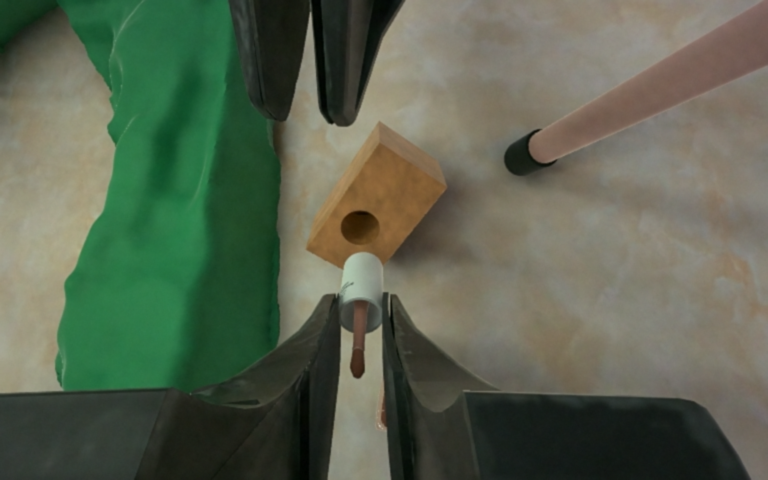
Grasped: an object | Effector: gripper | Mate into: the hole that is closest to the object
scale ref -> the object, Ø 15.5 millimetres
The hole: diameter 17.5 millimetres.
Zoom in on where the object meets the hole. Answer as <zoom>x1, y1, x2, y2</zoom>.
<zoom>210, 170, 430, 390</zoom>
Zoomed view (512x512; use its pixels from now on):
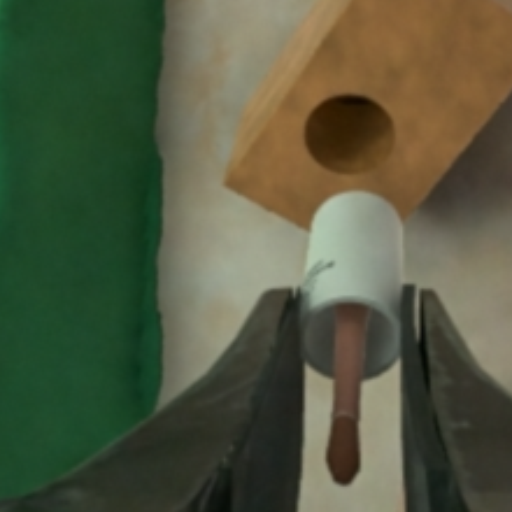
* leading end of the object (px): (357, 228)
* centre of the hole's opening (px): (349, 135)
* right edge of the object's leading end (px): (402, 231)
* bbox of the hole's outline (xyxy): [304, 94, 395, 174]
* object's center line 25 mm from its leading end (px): (351, 315)
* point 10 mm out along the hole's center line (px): (348, 161)
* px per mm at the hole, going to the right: 5.3
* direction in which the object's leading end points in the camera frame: [-0.01, -0.45, 0.89]
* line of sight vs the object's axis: 30.7°
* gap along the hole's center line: 25 mm
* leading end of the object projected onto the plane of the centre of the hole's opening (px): (360, 157)
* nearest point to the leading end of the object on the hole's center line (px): (344, 205)
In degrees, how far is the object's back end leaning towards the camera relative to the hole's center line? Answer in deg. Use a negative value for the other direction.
3.2
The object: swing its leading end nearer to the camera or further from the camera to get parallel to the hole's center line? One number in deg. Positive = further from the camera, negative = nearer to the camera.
-3.2
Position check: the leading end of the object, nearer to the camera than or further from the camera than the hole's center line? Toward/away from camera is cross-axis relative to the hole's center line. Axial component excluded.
further
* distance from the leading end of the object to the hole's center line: 5 mm
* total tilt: 3.2°
